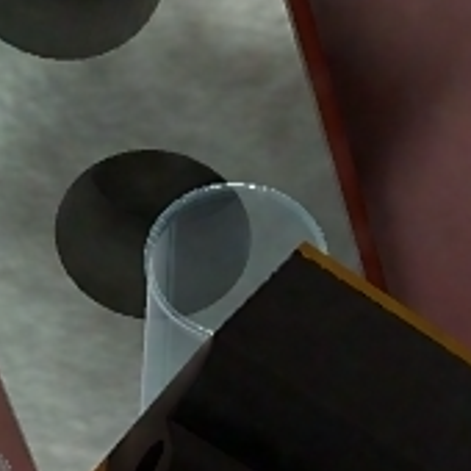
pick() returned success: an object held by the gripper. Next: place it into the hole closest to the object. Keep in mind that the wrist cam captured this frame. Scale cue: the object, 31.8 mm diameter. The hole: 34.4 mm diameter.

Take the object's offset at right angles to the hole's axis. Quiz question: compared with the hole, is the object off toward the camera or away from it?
Away from it
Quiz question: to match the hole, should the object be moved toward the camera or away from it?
Toward it
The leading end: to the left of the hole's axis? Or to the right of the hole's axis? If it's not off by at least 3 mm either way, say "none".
right
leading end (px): [236, 261]
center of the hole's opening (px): [152, 237]
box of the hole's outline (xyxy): [55, 149, 251, 320]
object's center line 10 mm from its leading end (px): [234, 294]
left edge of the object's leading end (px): [145, 250]
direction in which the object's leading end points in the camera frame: [0.01, -0.37, 0.93]
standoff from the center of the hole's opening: 2.9 mm
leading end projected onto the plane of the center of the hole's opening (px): [237, 252]
